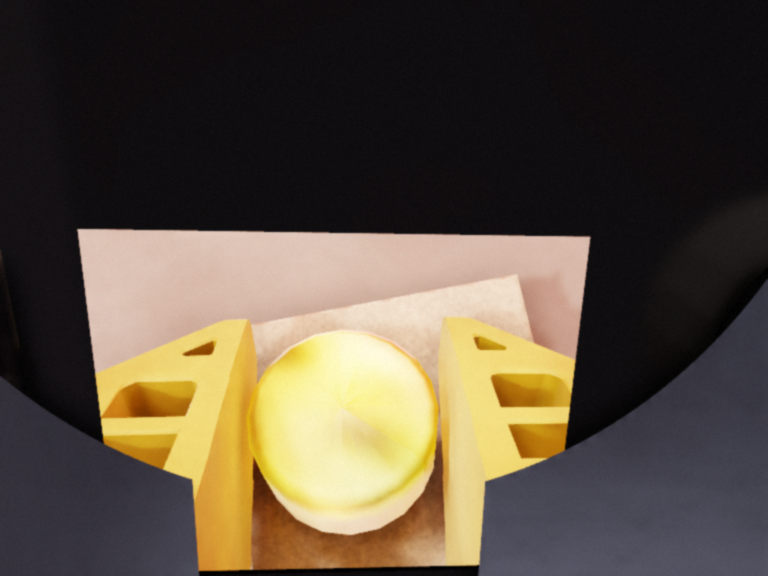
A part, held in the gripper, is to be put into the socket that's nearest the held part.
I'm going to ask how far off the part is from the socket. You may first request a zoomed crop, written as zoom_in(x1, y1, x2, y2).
zoom_in(220, 246, 550, 576)
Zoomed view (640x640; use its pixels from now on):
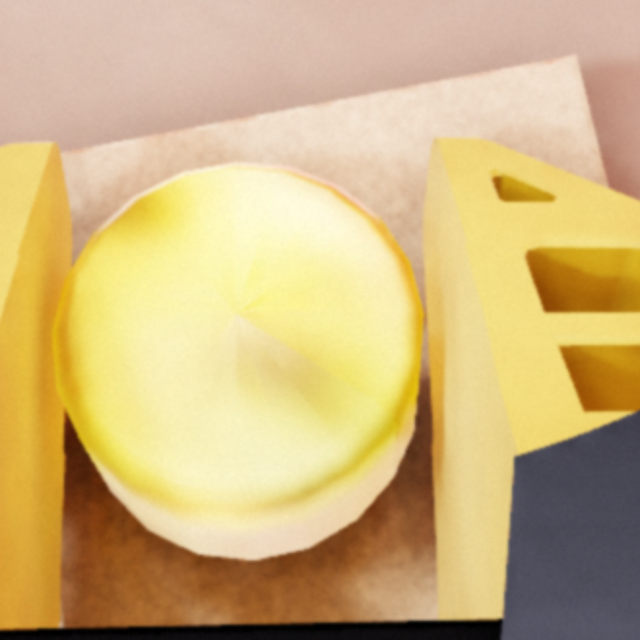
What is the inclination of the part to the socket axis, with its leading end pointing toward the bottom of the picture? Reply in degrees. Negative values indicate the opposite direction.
21
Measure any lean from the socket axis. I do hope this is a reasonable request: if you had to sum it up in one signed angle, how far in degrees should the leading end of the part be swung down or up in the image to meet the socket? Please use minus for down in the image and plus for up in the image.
+21°
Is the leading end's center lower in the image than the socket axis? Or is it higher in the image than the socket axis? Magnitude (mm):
Lower, 0.2 mm
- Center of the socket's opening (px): (258, 383)
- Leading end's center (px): (251, 386)
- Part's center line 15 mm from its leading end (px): (237, 323)
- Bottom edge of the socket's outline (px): (256, 554)
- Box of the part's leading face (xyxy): [86, 239, 415, 557]
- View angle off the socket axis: 4 degrees
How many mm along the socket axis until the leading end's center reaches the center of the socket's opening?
Hard to tell when looking along the axis: probably 3 to 17 mm. A look from the side would settle it.
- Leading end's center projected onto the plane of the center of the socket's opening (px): (257, 385)
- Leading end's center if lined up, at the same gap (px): (251, 384)
